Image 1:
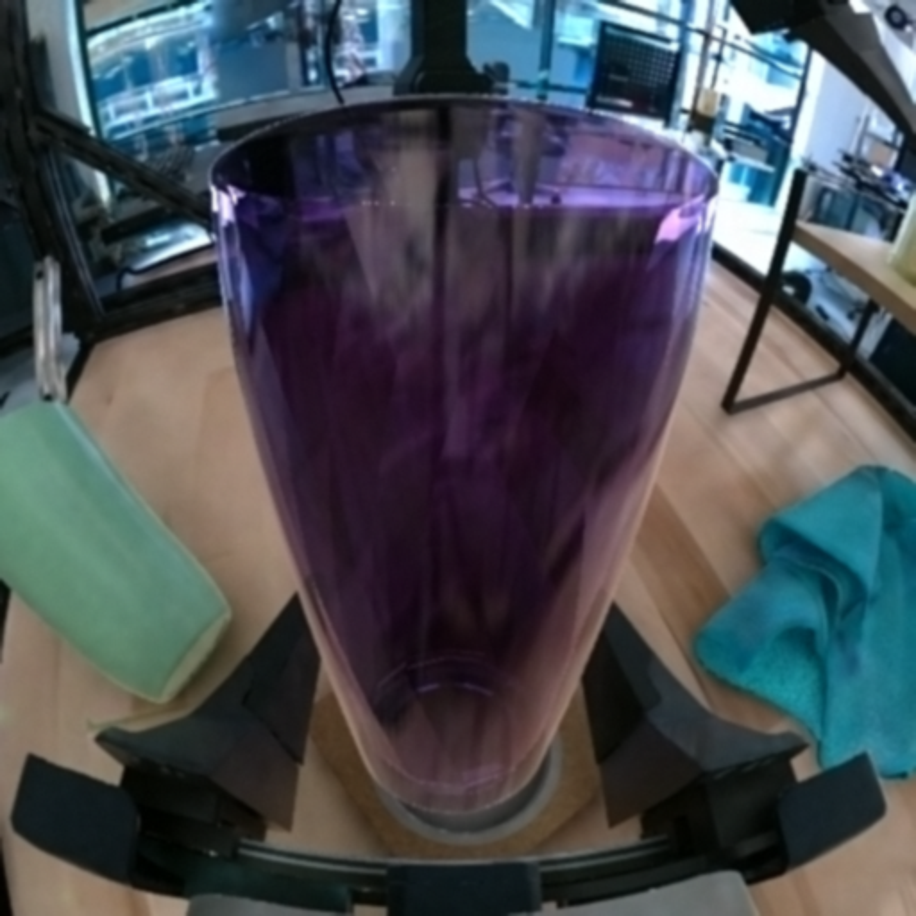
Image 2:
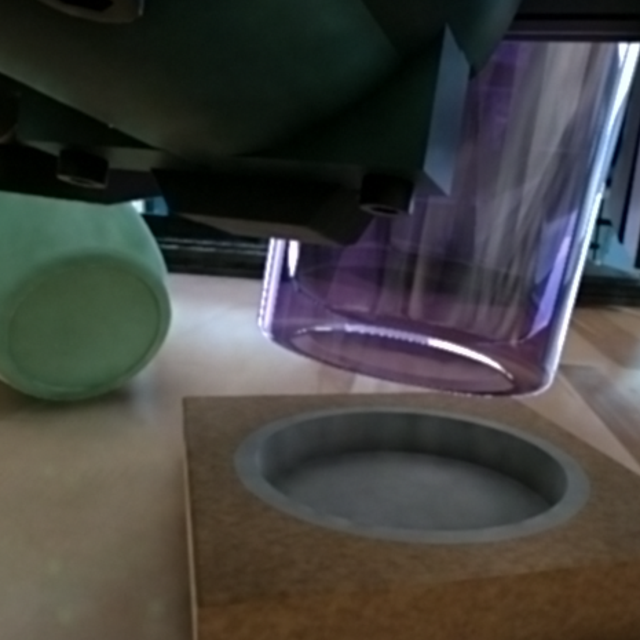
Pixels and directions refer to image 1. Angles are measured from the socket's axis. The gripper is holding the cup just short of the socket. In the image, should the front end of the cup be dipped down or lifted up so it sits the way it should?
up

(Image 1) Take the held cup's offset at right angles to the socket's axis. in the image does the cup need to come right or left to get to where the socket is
right

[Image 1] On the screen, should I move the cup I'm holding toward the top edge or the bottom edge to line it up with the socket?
bottom

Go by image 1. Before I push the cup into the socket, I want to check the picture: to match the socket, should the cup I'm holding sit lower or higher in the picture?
lower
